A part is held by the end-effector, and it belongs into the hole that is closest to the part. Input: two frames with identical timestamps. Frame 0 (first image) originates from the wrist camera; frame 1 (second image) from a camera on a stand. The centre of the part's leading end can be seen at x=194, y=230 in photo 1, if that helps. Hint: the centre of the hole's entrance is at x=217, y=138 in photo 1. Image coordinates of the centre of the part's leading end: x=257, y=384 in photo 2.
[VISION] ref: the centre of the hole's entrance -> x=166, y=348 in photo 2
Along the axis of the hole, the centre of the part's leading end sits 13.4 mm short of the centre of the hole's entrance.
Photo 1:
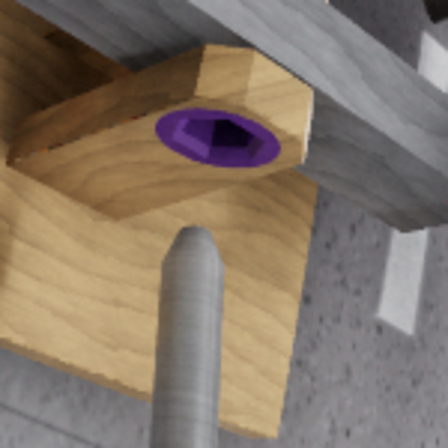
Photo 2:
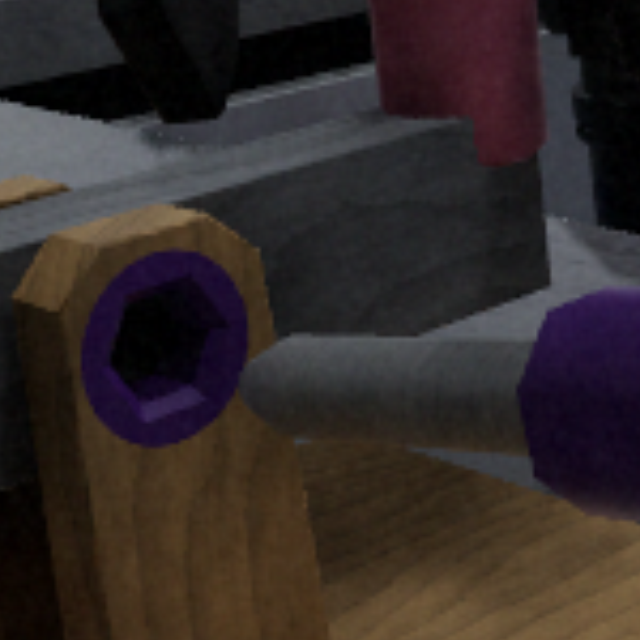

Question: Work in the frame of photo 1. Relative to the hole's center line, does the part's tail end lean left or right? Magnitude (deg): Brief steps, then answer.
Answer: Leading end at x=194, y=230
20 mm back along its center line: x=186, y=380
If it were straight, that would be at x=162, y=380
The difference has a component of 23.5 px right
At about 8.3 px/mm, that's 23.5 / 8.3 = 2.8 mm
Its tail end leans asin(2.8 / 20) = 8° that way, so its leading end points left
=> Right, 8 deg

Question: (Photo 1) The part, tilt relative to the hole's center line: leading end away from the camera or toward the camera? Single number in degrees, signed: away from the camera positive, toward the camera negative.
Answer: 4

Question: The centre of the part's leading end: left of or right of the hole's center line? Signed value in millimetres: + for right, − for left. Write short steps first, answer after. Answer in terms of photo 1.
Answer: Leading end at x=194, y=230, hole at x=217, y=138
Gap along the axis ≈ 13.4 mm
Pushed straight in, it lands at x=214, y=138
Its miss has a component of 3.7 px left
Scale that way ≈ 7.49 px/mm
Offset = 3.7 / 7.49 = 0.5 mm
=> -0.5
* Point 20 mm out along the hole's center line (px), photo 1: x=188, y=278
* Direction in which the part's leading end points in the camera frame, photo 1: [0.05, -0.82, 0.57]
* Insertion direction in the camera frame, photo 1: [0.19, -0.84, 0.50]
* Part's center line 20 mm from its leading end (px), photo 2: x=425, y=392
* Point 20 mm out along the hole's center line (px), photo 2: x=308, y=393
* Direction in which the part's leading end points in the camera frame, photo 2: [-0.67, 0.06, 0.74]
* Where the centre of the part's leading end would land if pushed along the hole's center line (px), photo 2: x=165, y=354
